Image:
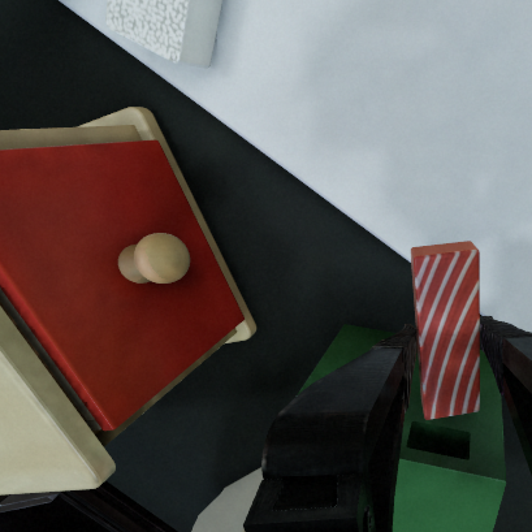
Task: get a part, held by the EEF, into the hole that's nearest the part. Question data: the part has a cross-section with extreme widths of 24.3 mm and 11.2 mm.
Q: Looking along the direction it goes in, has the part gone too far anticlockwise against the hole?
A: Yes

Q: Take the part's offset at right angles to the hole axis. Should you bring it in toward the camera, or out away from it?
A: In toward the camera

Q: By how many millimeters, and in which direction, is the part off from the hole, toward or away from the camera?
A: 4.2 mm away from the camera

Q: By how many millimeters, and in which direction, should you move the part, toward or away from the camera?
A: 4.2 mm toward the camera

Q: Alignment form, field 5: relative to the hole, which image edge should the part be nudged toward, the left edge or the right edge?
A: Left edge

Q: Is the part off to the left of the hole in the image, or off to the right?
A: It's off to the right.

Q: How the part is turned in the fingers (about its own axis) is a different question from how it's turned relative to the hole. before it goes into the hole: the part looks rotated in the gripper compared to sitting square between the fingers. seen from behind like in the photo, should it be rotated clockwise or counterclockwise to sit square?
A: clockwise

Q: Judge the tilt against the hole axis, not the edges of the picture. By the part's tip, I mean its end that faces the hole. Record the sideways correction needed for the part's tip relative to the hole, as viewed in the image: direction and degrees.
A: Left, 9.5°

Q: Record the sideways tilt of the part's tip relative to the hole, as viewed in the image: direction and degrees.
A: Right, 9.5°
